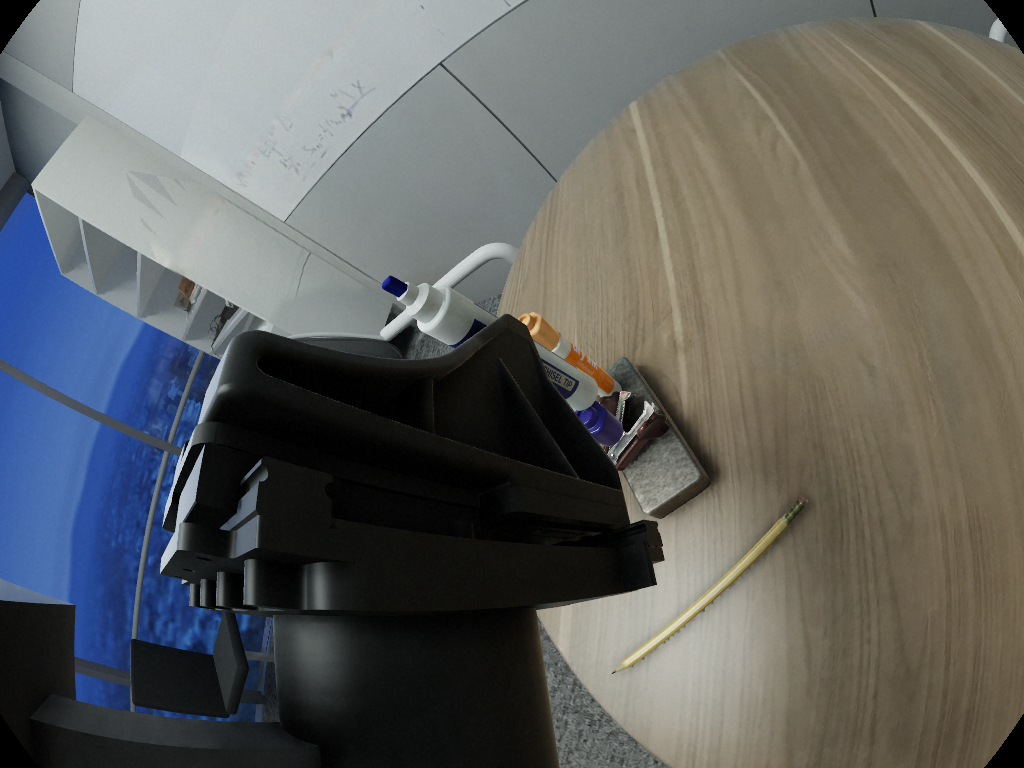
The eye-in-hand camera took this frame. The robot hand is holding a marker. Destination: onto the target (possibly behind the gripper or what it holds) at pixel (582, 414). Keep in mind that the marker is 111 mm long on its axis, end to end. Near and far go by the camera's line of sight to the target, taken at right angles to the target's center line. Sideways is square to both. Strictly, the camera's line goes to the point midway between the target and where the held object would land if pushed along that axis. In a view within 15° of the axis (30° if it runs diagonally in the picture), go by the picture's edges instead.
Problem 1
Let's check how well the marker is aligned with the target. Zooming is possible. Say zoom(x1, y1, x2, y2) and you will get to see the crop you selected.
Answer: zoom(520, 340, 620, 440)
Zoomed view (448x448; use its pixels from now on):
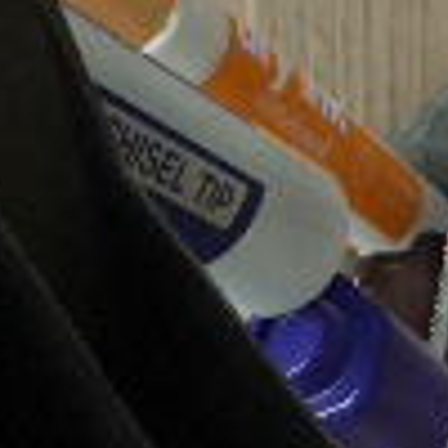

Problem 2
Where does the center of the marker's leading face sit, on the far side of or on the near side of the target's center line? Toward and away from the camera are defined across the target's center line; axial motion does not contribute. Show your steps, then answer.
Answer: Leading end at [281, 239], target at [280, 333]
Gap along the axis ≈ 3.6 mm
Pushed straight on, it lands at [298, 251]
Its miss has a component of 32.2 px to the far side
Scale that way ≈ 7.28 px/mm
Offset = 32.2 / 7.28 = 4.4 mm
So: Far side
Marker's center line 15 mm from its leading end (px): [201, 192]
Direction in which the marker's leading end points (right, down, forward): [0.66, 0.33, 0.67]
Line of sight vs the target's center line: 37°
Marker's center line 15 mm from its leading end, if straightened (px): [205, 184]
